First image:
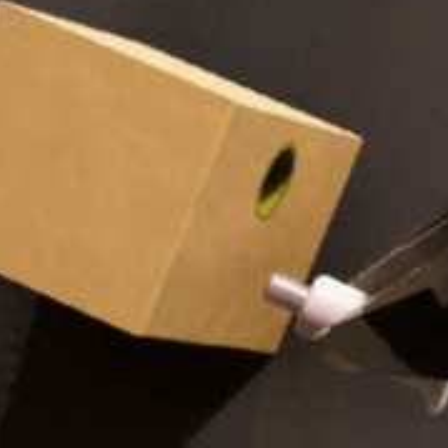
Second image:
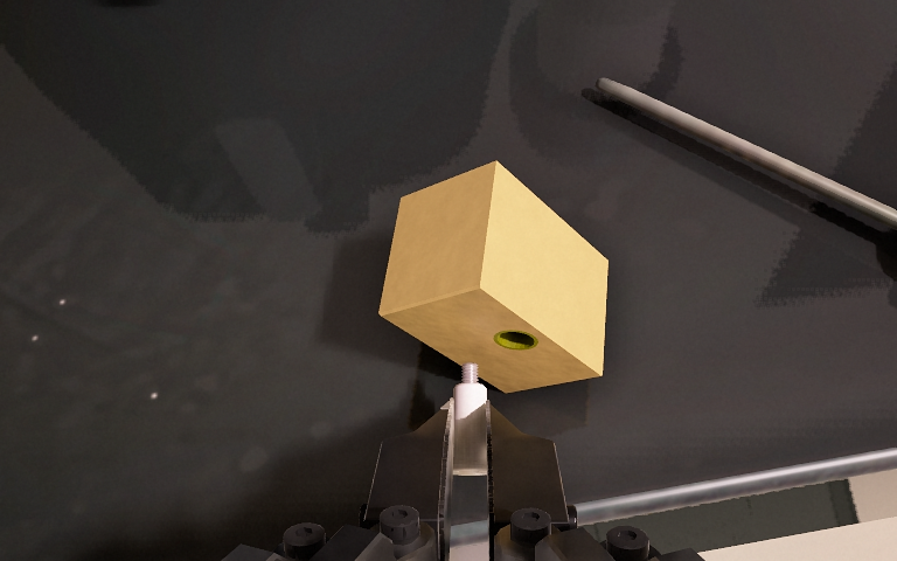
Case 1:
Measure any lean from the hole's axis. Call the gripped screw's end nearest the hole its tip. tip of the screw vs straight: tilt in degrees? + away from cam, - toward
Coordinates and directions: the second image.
-11°
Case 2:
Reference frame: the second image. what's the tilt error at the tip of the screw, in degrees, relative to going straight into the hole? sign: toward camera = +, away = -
+11°
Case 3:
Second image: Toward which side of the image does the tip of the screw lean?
Left
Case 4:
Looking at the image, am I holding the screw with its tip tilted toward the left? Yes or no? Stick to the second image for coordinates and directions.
Yes
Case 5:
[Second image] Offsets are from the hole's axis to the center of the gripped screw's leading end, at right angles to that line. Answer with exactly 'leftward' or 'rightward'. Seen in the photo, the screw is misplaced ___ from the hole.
leftward
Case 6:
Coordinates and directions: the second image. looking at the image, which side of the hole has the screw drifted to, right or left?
left
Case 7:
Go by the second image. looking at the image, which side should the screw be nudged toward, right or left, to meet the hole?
right
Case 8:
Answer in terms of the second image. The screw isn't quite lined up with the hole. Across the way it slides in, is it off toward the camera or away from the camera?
away
